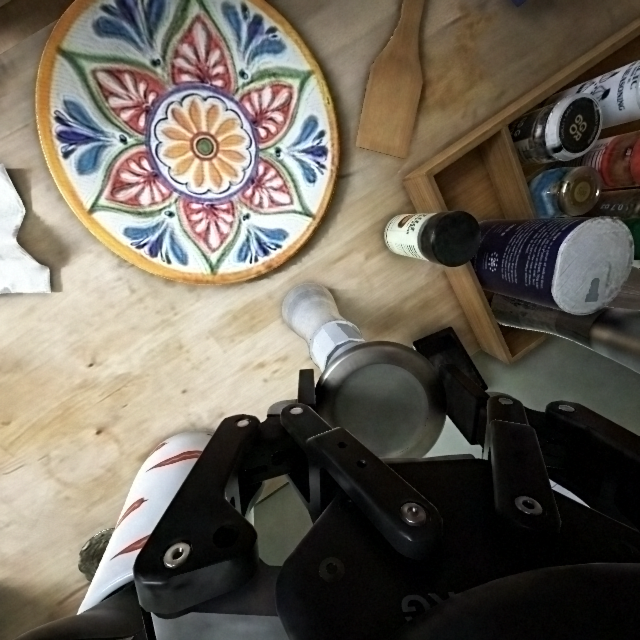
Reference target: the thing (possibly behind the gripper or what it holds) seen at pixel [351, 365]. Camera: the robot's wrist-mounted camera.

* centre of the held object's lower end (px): [361, 376]
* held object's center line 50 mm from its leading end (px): [375, 401]
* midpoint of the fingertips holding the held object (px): [373, 379]
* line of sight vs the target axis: 30°
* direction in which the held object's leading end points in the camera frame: [-0.02, -0.08, 1.00]
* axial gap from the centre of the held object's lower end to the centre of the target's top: 24.5 mm
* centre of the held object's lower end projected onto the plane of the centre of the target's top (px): [350, 362]
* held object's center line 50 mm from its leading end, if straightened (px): [393, 418]
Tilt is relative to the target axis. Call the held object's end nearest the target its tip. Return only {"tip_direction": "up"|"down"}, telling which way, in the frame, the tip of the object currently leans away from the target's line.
{"tip_direction": "down"}
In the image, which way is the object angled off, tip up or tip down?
Tip down
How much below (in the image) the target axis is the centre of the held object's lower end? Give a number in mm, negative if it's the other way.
-2.5
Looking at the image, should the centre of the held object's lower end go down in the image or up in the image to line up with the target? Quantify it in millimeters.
down, 2.5 mm
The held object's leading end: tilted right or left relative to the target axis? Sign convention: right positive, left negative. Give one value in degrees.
11
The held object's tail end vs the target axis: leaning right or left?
left
